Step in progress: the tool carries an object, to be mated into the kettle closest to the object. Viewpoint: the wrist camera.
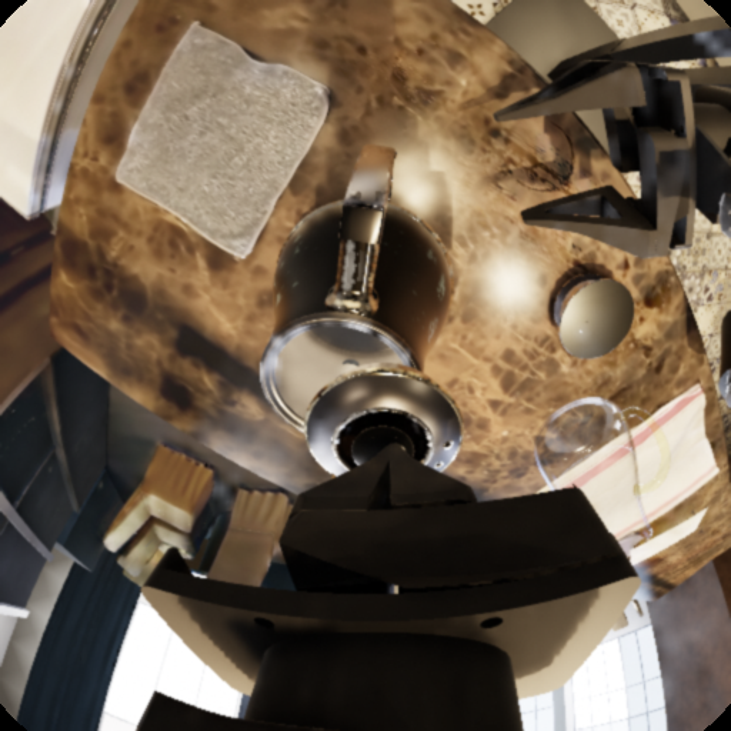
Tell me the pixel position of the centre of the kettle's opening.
[338, 390]

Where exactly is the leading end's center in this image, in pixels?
[384, 419]

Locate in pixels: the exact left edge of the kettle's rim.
[264, 379]

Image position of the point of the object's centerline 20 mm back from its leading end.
[383, 445]

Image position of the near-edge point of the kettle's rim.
[344, 323]

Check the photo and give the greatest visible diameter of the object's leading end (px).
132 px

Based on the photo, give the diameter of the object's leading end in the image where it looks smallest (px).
103 px

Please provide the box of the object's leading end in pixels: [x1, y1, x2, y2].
[318, 361, 450, 465]

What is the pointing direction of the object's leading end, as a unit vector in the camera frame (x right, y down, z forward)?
[0.07, -0.50, 0.86]

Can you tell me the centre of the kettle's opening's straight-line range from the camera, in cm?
18.7 cm

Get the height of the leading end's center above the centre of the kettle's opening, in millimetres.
12.9 mm

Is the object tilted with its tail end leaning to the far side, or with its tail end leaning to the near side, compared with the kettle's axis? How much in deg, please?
Near side, 5.9°

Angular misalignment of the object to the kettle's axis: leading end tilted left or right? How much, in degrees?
Left, 0.1°

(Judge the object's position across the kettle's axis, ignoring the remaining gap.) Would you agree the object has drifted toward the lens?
No

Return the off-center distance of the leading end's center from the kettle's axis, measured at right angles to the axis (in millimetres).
26.5 mm
